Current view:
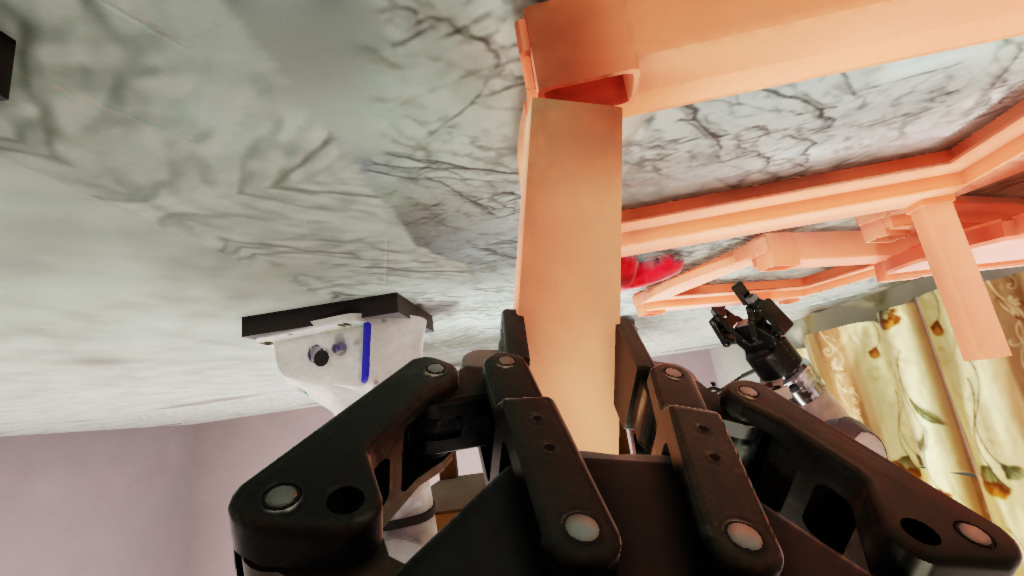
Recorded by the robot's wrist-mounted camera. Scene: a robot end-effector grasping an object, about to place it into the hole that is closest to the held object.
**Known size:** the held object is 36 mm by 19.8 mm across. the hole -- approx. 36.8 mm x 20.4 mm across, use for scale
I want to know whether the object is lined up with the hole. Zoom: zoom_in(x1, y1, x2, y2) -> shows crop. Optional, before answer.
zoom_in(380, 0, 830, 450)
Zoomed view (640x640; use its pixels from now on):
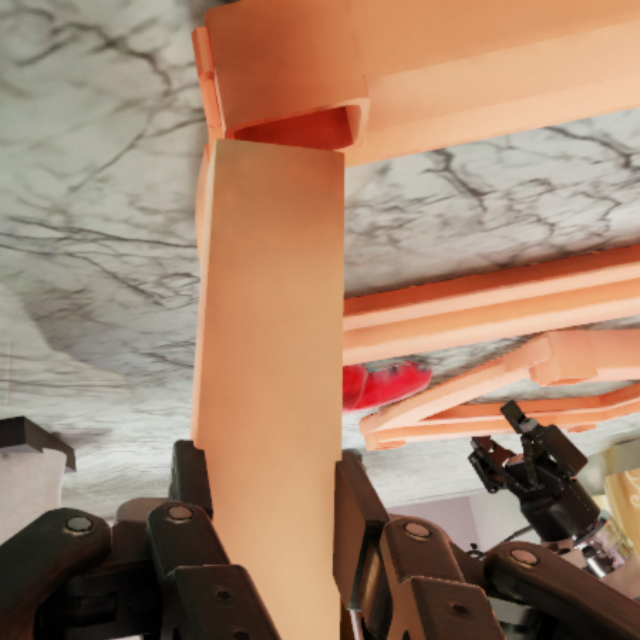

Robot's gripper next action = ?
Tilt the object's back end 11° right and 4° farther from the camera, pivoting on its leading end. Roll it 14° counterclockwise, as seen from its back end. Shift the object 7.6 mm right and 3.9 mm farther from the camera. Then push it straight in.

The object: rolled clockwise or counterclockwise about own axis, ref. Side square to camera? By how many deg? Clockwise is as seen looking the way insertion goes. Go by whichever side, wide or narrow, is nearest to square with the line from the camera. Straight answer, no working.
10° clockwise

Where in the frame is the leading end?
x=273, y=166

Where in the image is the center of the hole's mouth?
x=296, y=138

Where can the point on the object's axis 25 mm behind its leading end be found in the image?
x=270, y=246

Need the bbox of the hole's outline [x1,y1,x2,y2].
[230, 101, 363, 171]

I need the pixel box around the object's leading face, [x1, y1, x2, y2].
[206, 137, 347, 193]

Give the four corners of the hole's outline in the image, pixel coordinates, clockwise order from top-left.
x=230, y=130, x=363, y=101, x=357, y=145, x=236, y=171

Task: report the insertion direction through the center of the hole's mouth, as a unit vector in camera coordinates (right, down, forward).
[-0.14, -0.96, 0.24]

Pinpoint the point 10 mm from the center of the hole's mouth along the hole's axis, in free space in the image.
x=302, y=168

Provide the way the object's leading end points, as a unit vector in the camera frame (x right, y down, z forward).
[0.07, -0.96, 0.25]

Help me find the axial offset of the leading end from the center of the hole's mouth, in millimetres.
9.6

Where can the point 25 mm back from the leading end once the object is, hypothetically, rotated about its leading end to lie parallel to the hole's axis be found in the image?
x=289, y=246

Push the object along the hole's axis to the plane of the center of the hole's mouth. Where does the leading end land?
x=268, y=137
